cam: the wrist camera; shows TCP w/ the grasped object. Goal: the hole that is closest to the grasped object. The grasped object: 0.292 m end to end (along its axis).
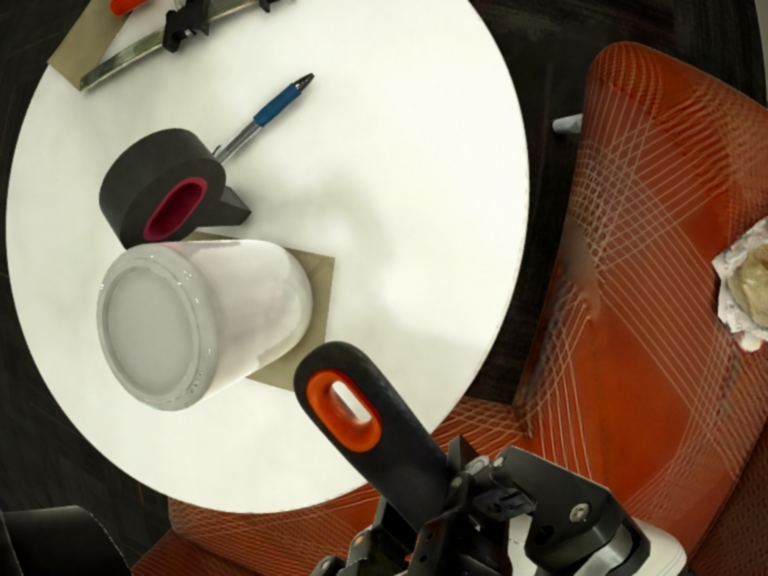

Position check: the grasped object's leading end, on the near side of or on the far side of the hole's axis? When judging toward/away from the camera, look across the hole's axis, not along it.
Near side
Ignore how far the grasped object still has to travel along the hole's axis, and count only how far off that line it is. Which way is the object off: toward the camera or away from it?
Toward the camera, 26 mm.
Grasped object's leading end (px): (308, 353)
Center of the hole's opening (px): (175, 210)
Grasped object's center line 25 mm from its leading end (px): (347, 395)
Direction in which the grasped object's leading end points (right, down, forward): [-0.67, -0.74, 0.04]
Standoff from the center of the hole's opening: 111 mm
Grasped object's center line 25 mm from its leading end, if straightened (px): (347, 395)
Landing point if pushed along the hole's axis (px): (168, 183)
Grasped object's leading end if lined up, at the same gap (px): (301, 363)
